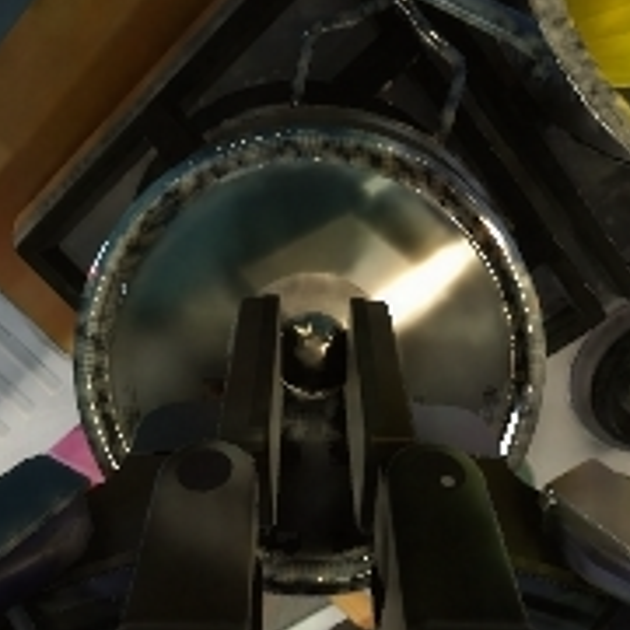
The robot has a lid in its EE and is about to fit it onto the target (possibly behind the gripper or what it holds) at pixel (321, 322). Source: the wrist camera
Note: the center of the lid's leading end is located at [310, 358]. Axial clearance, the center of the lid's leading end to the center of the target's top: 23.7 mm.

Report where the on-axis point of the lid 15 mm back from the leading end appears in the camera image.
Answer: [311, 355]
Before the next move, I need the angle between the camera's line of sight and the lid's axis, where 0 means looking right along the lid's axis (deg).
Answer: 2°
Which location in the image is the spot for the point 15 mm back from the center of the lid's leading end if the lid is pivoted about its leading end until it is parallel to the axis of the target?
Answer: [302, 389]
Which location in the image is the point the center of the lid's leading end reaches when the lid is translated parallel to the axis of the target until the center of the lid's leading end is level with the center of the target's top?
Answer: [321, 321]
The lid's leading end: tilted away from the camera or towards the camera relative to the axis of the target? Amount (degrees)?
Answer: away, 27°
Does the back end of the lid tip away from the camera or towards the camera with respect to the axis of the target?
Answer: towards
